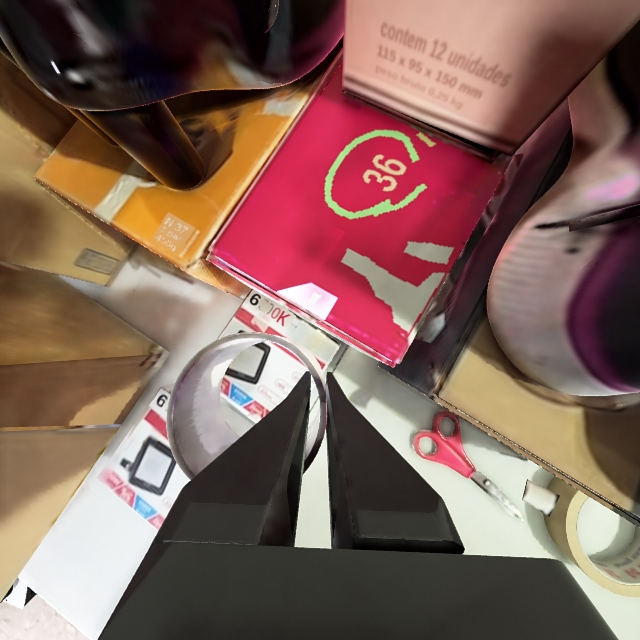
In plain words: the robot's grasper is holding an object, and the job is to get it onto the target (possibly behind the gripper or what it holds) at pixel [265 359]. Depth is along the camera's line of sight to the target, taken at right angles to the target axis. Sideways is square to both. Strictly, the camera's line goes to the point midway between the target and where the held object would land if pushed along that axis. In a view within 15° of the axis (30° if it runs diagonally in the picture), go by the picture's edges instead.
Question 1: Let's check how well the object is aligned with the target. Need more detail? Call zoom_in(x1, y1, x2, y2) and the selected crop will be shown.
zoom_in(130, 210, 430, 510)
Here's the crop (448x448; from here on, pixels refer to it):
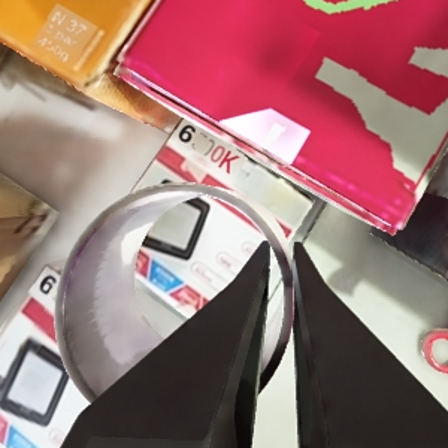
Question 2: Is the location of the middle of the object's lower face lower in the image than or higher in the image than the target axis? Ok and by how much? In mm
24.5 mm lower
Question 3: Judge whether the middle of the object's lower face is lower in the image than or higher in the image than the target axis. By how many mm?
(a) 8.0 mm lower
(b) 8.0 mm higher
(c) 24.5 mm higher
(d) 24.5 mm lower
d
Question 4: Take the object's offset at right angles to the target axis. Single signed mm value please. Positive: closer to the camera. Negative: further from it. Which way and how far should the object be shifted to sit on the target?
-7.8
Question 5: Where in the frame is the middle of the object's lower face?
(210, 270)
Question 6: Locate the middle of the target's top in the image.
(202, 223)
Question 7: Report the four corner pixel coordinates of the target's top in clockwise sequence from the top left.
(183, 113), (316, 199), (223, 346), (89, 247)
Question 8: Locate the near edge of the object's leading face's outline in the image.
(282, 230)
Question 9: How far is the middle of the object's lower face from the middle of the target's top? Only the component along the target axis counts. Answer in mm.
Can't tell exactly at this size: roughly 34 to 54 mm. A closer look would settle it.
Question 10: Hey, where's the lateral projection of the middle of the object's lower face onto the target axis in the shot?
(174, 232)
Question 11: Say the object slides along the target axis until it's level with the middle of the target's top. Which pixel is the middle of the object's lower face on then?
(230, 252)
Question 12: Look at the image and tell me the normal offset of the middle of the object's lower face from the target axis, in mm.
25.8
